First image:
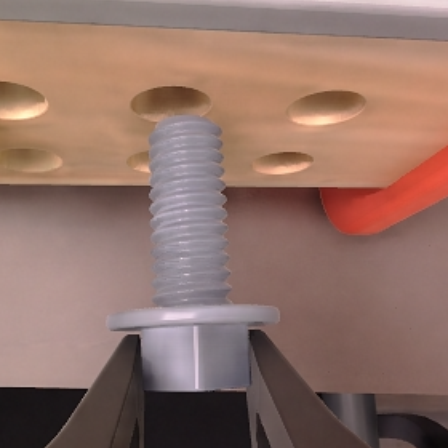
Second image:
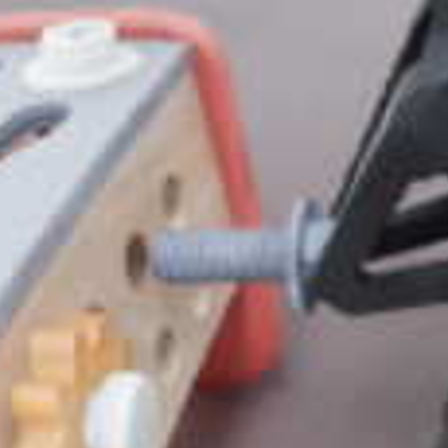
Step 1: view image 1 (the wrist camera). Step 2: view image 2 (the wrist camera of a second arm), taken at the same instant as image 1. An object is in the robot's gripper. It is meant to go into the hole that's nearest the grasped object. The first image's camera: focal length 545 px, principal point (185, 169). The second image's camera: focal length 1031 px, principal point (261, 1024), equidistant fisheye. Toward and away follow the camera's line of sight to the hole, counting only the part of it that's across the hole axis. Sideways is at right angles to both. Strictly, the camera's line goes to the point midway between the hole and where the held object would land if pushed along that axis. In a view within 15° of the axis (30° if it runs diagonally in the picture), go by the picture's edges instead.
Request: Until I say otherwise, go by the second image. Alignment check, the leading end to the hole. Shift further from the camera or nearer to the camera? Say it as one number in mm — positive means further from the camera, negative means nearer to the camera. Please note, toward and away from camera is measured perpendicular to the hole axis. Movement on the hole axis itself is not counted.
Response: -3
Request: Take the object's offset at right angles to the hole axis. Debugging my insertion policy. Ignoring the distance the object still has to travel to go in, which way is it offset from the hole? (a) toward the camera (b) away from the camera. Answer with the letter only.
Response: b
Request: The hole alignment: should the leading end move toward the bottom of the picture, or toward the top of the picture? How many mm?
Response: down, 2 mm
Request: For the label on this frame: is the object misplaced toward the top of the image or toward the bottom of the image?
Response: Top
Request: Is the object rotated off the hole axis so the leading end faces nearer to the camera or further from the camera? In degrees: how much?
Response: nearer, 2 deg
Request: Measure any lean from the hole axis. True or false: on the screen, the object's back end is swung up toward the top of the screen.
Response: False
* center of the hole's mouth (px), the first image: (170, 105)
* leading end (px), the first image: (187, 126)
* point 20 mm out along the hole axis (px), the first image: (173, 193)
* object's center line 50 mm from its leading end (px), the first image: (197, 374)
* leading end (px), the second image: (158, 256)
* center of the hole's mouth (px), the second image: (138, 263)
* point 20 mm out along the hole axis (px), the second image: (209, 258)
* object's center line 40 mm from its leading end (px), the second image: (306, 254)
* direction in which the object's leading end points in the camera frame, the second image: [-0.97, -0.17, 0.18]
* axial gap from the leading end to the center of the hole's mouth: 5 mm
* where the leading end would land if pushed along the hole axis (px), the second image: (142, 257)
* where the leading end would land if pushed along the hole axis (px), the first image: (186, 106)
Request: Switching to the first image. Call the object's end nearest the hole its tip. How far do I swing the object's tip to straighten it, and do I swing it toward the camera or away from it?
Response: 2°, away from the camera
